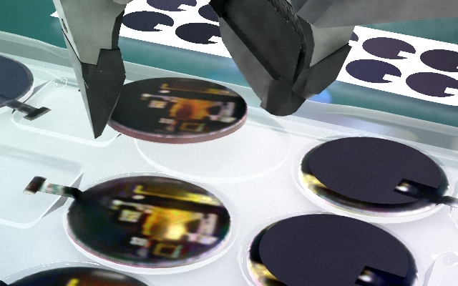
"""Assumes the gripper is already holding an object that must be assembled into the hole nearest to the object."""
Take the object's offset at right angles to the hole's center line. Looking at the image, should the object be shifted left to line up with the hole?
No
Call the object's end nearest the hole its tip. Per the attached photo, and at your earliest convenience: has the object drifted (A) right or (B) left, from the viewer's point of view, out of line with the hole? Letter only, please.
B
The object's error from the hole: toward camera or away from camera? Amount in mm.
Away from camera, 2 mm.
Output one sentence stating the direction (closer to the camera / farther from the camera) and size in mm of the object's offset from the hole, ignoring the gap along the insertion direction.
The object is 2 mm farther from the camera.
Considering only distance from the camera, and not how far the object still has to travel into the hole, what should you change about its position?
Move it closer to the camera
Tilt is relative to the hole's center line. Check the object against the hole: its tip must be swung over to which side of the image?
Left
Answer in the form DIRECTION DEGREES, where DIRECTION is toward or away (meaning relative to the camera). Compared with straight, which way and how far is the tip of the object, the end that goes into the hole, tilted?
toward 3
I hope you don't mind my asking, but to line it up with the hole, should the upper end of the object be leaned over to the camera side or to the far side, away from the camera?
Camera side
